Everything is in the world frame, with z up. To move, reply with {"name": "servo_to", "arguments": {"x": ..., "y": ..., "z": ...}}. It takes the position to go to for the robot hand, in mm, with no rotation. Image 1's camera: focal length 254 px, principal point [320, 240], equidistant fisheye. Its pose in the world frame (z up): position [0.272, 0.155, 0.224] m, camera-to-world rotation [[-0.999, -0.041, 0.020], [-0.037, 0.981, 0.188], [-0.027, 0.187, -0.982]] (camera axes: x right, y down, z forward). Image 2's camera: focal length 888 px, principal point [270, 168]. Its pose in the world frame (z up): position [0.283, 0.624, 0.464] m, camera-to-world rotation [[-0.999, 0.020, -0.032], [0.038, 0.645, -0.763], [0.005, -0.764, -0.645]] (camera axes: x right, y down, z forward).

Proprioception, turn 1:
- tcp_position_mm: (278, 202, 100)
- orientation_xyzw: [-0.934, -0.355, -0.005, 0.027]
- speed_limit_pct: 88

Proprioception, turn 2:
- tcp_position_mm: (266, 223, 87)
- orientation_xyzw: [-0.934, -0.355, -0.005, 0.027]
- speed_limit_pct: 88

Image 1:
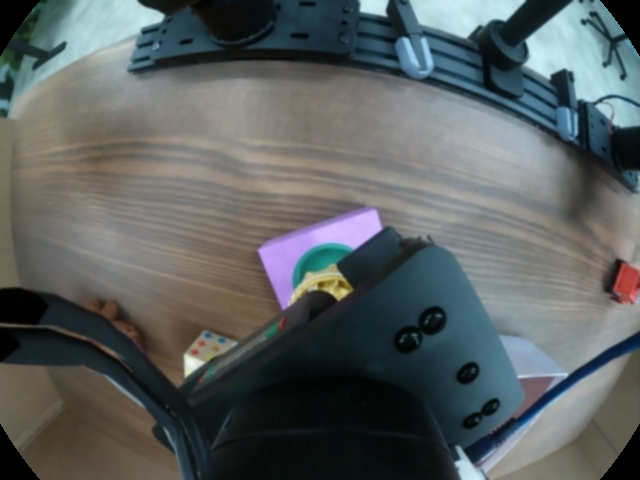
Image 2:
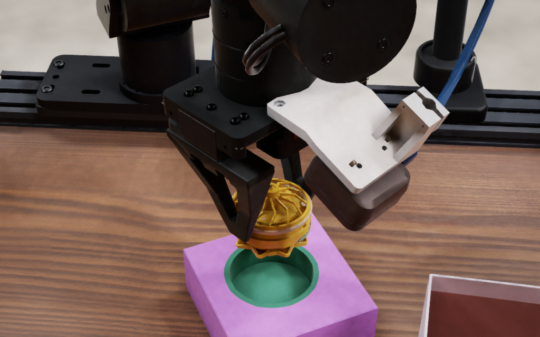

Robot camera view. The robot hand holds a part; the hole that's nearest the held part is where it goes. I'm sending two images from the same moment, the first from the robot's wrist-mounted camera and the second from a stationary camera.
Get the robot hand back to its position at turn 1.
{"name": "servo_to", "arguments": {"x": 278, "y": 202, "z": 100}}
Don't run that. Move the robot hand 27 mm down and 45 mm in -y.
{"name": "servo_to", "arguments": {"x": 266, "y": 178, "z": 60}}
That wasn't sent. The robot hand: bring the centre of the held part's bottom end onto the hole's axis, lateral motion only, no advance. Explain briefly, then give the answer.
Now at (266, 223, 87)
Move by (-1, 0, 0)
x: 266 - 1 = 265
y: 223 + 0 = 223
z: 87 + 0 = 87
So: {"name": "servo_to", "arguments": {"x": 265, "y": 223, "z": 87}}
